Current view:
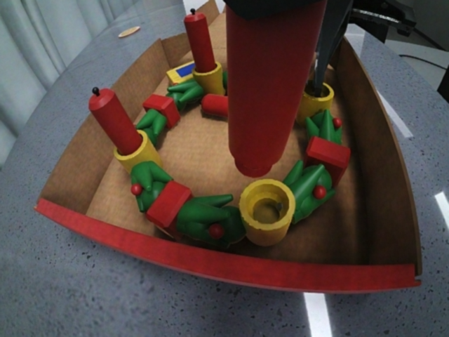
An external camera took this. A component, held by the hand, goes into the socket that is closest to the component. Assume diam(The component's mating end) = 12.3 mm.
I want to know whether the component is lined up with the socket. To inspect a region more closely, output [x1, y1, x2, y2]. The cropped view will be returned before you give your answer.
[130, 20, 360, 250]
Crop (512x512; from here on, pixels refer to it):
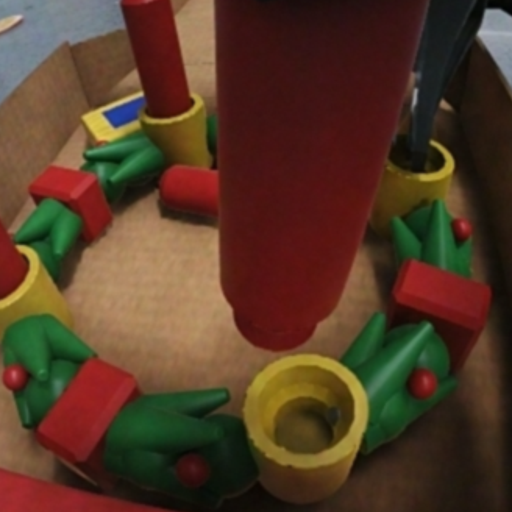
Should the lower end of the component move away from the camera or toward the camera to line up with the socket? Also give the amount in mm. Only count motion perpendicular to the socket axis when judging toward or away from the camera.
toward, 2.4 mm
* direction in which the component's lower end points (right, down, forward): [0.02, 0.50, 0.86]
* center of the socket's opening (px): (305, 407)
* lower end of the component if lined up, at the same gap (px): (310, 332)
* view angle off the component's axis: 32.2°
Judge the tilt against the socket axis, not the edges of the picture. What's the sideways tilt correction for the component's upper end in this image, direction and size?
Left, 7.2°
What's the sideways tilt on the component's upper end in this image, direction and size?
Right, 7.2°
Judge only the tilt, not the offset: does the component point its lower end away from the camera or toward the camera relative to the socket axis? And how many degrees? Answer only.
away, 3.6°
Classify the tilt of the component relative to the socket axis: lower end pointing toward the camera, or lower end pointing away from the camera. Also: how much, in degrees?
away, 3.6°
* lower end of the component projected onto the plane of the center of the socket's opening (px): (278, 396)
